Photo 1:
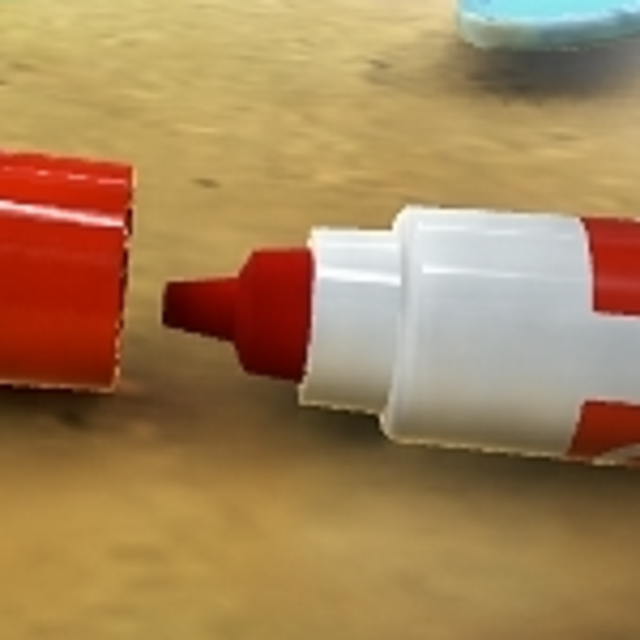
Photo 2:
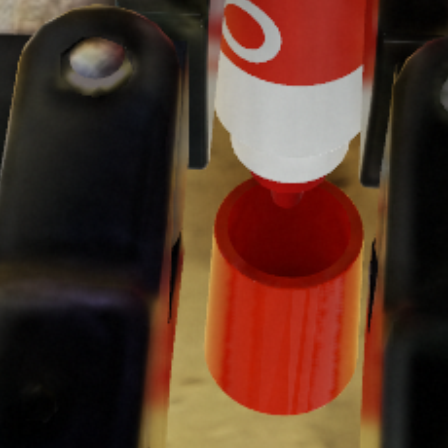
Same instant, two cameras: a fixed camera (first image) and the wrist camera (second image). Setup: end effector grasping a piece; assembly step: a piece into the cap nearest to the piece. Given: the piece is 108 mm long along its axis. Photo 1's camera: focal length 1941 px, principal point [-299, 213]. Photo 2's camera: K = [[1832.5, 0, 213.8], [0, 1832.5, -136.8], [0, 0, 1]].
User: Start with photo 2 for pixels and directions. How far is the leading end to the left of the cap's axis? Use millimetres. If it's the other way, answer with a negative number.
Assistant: 0

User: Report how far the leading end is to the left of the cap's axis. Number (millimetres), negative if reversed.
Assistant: 0

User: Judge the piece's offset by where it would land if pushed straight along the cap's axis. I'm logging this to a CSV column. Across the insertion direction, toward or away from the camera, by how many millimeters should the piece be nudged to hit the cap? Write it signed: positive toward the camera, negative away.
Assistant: 2

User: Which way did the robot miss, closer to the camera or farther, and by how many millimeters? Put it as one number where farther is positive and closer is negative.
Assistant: +2 mm

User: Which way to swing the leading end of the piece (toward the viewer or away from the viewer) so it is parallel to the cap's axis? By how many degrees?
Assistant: toward, 1 degree
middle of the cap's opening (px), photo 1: [125, 278]
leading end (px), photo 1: [163, 303]
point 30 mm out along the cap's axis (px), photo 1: [569, 319]
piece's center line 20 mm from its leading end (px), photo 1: [454, 327]
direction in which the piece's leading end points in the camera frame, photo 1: [-0.97, -0.07, 0.23]
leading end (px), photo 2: [286, 196]
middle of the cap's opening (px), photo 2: [289, 227]
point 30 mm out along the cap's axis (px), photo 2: [302, 35]
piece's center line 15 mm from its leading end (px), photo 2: [291, 104]
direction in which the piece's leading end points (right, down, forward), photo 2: [-0.01, 0.76, 0.66]
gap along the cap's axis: 3 mm
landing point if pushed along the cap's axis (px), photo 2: [285, 212]
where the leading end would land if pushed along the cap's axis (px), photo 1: [123, 300]

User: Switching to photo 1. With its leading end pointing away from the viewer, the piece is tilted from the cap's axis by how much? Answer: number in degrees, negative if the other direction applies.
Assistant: 0

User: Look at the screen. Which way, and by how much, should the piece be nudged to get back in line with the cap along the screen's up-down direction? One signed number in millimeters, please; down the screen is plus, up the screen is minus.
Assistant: -2 mm
